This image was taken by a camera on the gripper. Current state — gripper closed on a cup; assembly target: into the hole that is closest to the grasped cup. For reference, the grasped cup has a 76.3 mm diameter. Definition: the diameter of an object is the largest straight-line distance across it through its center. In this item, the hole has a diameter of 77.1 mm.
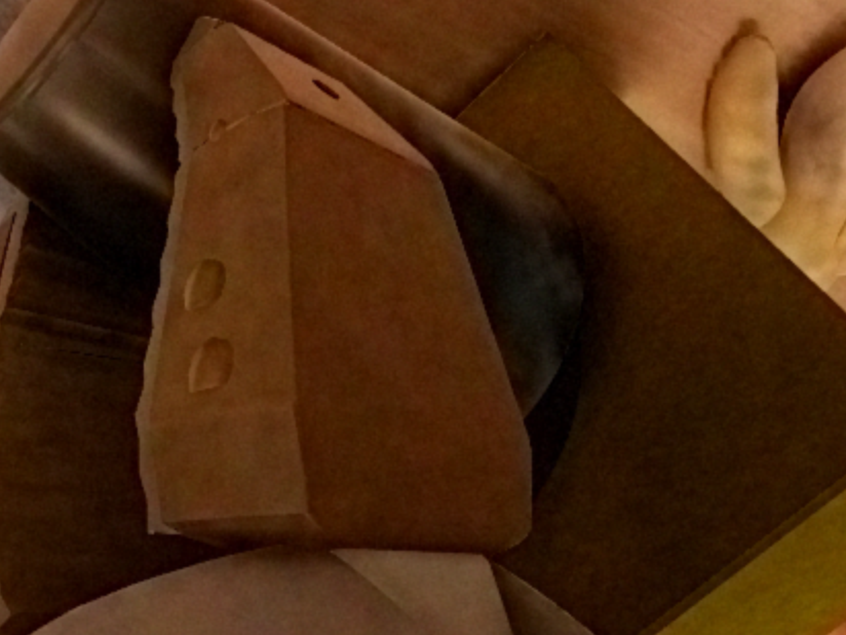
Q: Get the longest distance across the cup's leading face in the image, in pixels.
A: 346
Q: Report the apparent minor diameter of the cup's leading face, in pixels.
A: 226
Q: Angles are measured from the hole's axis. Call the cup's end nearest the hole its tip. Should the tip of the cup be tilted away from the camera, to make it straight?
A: Yes
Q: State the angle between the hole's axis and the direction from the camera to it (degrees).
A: 45
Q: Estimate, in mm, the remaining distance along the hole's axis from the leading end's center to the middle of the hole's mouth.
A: 8.2 mm
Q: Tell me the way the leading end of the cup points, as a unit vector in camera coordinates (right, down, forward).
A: [0.71, 0.56, 0.43]
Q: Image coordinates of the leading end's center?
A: [443, 310]
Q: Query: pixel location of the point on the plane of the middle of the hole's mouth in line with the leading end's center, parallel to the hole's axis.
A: [465, 325]
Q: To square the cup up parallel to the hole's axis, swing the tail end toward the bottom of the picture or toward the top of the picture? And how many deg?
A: 1 degree down
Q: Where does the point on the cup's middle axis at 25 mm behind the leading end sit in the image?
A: [365, 256]
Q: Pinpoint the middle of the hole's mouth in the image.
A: [432, 380]
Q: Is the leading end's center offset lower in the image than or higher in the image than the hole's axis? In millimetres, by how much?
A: 14.3 mm higher
